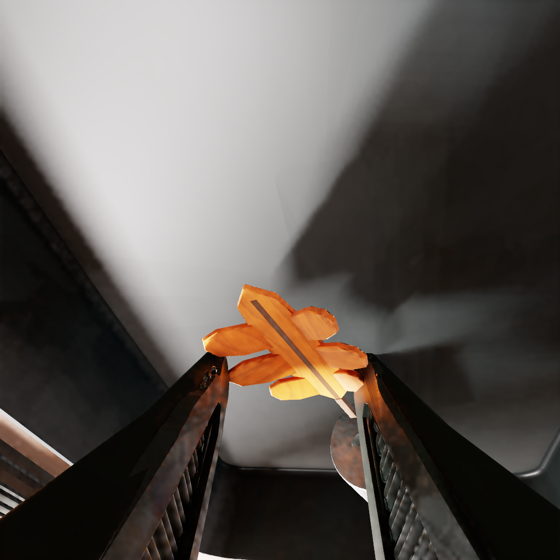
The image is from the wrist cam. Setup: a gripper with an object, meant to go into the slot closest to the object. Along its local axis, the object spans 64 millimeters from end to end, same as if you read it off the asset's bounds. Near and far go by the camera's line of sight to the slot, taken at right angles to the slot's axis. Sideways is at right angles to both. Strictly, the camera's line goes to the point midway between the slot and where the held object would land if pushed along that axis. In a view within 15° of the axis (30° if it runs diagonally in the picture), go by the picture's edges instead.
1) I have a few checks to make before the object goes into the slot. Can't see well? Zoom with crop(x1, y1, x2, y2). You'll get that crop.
crop(240, 290, 420, 470)
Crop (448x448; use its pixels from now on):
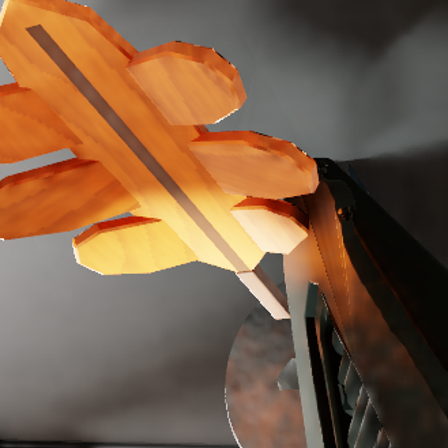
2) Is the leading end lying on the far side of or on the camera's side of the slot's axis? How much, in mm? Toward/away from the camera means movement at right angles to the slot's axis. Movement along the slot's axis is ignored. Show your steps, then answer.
Leading end at (283, 311), slot at (332, 369)
Gap along the axis ≈ 5.0 mm
Pushed straight in, it lands at (299, 331)
Its miss has a component of 50.9 px away from the camera
Scale that way ≈ 7.31 px/mm
Offset = 50.9 / 7.31 = 7.0 mm
Final answer: 7.0 mm to the far side
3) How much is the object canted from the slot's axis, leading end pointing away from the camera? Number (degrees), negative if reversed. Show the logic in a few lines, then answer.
Leading end at (283, 311)
50 mm back along its center line: (92, 89)
If it were straight, that would be at (74, 58)
The difference has a component of 32.8 px towards the camera
At about 6.07 px/mm, that's 32.8 / 6.07 = 5.4 mm
Its tail end leans asin(5.4 / 50) = 6° that way, so its leading end points away from the camera
Final answer: 6
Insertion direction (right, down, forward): [0.51, 0.69, 0.51]
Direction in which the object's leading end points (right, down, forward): [0.48, 0.64, 0.60]
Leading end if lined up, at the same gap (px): (316, 350)
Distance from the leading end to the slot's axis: 7.0 mm
